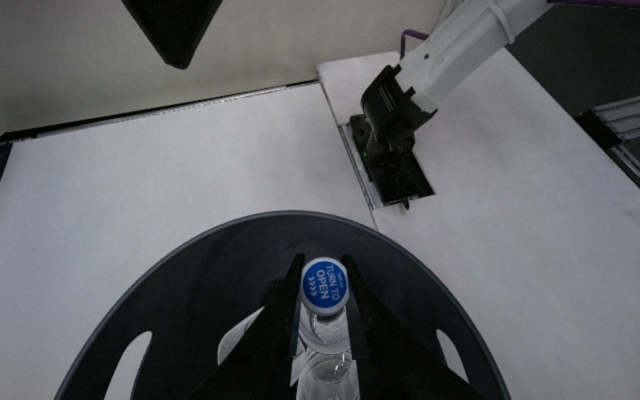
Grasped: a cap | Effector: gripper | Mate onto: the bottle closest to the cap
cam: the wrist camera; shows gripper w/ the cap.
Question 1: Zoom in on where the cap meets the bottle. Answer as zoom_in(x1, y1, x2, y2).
zoom_in(240, 190, 440, 390)
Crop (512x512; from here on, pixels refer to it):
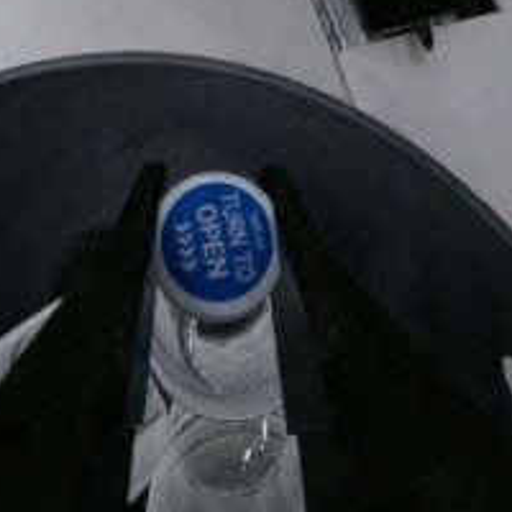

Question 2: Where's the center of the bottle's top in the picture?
[239, 336]

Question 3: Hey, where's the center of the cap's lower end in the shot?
[214, 250]

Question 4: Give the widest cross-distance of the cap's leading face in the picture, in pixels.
138 px

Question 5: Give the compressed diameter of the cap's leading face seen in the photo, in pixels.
127 px

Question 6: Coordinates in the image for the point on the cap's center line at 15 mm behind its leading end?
[217, 239]

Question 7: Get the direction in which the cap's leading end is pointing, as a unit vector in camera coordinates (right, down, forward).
[-0.02, 0.52, 0.85]

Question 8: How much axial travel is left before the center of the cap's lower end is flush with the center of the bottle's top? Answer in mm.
Unclear when looking along the axis: probably 0 to 13 mm. A side view would help.

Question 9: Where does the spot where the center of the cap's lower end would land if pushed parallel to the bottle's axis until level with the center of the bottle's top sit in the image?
[214, 250]

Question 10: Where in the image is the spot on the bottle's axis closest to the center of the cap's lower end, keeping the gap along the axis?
[241, 341]

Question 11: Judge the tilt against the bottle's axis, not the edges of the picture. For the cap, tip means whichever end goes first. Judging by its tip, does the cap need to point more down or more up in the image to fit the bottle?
up

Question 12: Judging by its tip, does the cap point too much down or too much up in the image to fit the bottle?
down

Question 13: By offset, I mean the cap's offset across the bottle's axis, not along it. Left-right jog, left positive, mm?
-5.9 mm

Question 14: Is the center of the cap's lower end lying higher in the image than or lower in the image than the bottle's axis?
higher

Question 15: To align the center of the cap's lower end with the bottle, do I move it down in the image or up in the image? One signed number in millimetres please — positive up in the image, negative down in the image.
-19.2
